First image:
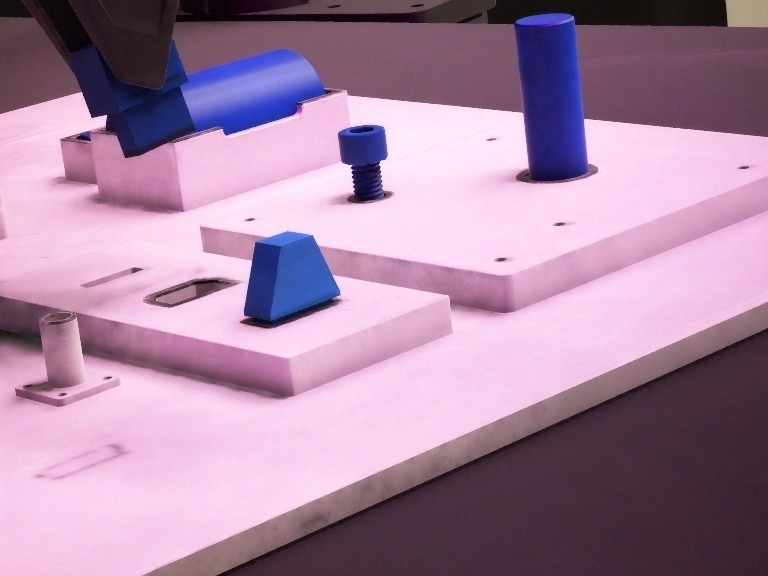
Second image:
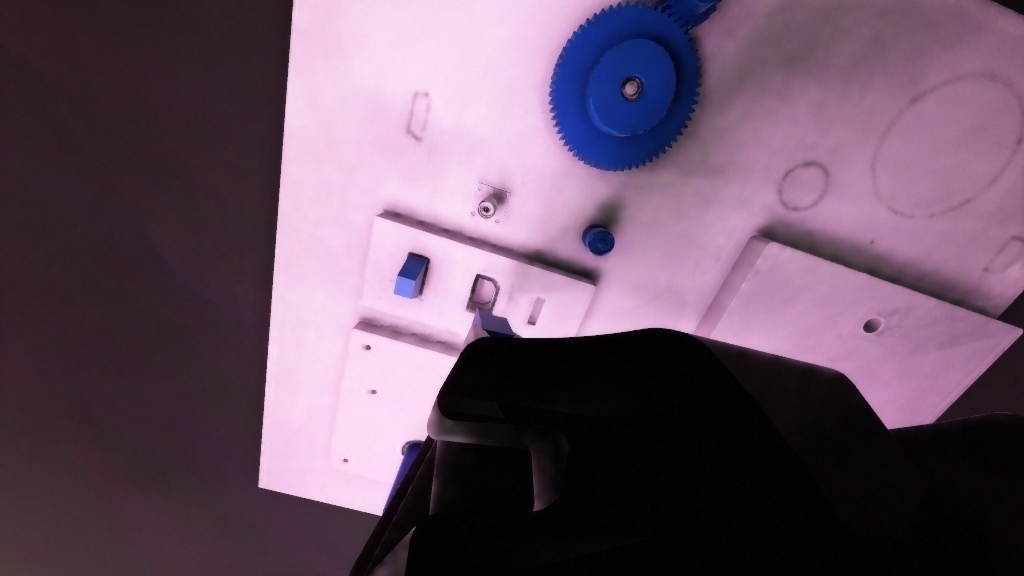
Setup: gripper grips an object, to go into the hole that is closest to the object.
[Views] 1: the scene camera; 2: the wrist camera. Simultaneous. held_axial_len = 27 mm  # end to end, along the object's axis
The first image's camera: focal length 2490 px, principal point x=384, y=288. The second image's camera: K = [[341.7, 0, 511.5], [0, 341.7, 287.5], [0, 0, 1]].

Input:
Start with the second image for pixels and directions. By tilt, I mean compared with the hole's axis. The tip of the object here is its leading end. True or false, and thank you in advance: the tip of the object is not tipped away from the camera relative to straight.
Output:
False

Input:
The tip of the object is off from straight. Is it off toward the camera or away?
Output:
away

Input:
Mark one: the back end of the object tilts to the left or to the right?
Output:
right

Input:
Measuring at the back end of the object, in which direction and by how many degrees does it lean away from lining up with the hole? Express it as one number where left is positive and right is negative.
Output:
-12°

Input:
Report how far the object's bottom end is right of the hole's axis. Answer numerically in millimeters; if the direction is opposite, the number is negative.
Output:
2.4

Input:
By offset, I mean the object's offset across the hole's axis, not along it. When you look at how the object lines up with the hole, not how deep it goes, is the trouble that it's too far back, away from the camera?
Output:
No
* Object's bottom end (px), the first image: x=157, y=144
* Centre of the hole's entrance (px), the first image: x=188, y=290
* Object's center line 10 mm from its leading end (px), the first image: x=141, y=104
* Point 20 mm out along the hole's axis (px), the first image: x=177, y=208
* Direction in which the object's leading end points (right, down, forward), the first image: [0.33, 0.92, 0.20]
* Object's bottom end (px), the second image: x=481, y=327
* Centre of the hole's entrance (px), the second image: x=483, y=296
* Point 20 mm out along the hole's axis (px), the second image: x=479, y=313
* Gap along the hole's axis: 35.4 mm
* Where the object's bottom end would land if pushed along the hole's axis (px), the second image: x=488, y=295
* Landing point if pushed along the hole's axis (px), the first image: x=178, y=291

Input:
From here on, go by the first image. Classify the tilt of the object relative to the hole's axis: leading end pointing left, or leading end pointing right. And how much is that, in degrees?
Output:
12 degrees right

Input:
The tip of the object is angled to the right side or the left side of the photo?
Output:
It is angled to the right side.
